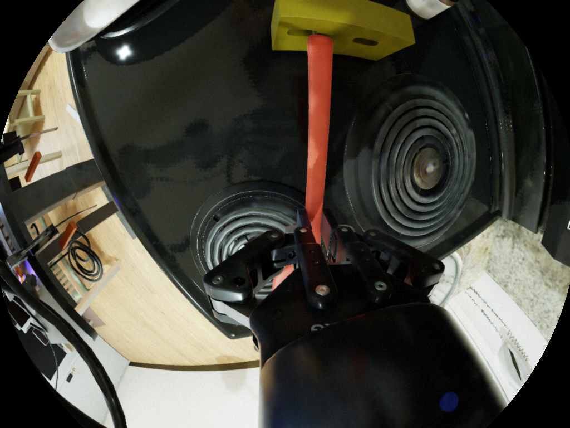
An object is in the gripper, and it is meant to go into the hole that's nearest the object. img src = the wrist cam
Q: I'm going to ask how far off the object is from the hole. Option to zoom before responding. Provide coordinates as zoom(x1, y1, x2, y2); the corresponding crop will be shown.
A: zoom(260, 0, 370, 110)
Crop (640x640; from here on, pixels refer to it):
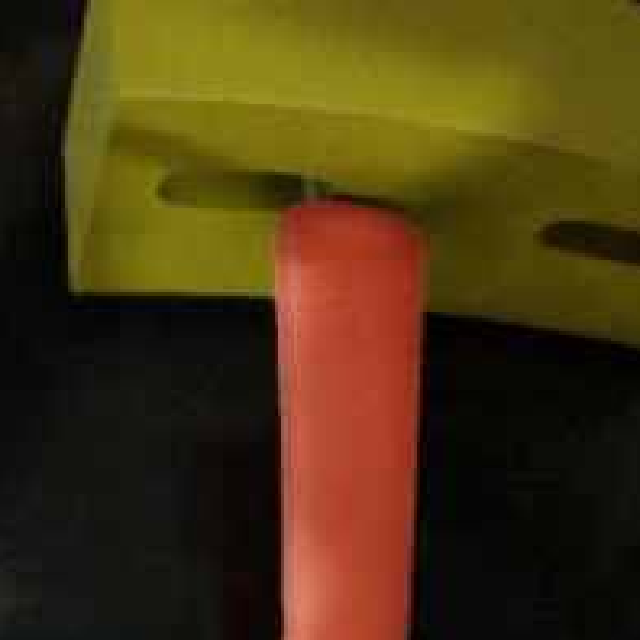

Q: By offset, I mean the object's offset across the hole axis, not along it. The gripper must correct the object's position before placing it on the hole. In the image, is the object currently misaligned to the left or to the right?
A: To the right

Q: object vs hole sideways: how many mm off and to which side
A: 13.5 mm, right

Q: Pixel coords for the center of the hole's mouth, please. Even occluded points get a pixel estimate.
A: (245,191)

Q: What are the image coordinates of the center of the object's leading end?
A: (349,210)

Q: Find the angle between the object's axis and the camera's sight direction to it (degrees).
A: 63

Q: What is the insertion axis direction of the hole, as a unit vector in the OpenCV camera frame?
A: [-0.05, -0.92, -0.39]

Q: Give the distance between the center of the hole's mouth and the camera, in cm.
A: 17.8 cm

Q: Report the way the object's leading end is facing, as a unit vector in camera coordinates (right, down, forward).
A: [0.02, -0.91, -0.40]

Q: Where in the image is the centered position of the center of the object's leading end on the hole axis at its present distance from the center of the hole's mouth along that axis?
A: (247,213)

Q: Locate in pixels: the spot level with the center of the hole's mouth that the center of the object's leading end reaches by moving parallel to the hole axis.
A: (347,187)
